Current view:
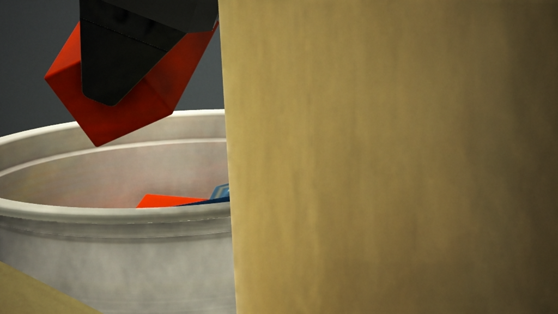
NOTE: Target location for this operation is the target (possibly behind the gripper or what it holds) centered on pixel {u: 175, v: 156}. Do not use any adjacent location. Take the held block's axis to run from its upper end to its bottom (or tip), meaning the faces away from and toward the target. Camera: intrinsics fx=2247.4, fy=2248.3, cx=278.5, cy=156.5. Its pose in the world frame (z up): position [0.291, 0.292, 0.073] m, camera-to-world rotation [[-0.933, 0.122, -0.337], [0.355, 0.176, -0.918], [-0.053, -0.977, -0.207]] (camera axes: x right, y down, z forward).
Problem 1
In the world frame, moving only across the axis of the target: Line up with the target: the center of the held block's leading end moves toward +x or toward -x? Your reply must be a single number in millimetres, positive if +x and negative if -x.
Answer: -3.2
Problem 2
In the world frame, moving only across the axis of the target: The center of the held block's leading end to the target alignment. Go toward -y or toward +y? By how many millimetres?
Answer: 1.3 mm +y
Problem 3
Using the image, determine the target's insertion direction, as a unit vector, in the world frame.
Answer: [0.00, 0.00, -1.00]
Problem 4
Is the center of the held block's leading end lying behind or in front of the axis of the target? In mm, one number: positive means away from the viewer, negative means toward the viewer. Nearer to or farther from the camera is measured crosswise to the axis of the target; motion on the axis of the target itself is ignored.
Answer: 0.3
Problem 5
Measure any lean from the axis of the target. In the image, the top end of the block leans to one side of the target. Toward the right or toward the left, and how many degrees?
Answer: Toward the left, 29°
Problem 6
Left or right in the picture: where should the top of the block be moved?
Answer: Right
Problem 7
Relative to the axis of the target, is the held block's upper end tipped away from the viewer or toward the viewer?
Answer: Toward
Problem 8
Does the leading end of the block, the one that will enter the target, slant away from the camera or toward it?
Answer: away
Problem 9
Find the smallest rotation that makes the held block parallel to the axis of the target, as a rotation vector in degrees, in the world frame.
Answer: [0, -31, 0]
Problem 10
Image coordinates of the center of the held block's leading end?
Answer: (159, 84)
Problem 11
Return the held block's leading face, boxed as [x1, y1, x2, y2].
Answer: [95, 22, 220, 149]
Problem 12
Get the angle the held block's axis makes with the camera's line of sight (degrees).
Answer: 72
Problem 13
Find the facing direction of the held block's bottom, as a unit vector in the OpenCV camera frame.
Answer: [0.52, 0.78, 0.36]
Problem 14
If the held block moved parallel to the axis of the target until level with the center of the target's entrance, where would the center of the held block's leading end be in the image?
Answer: (164, 157)
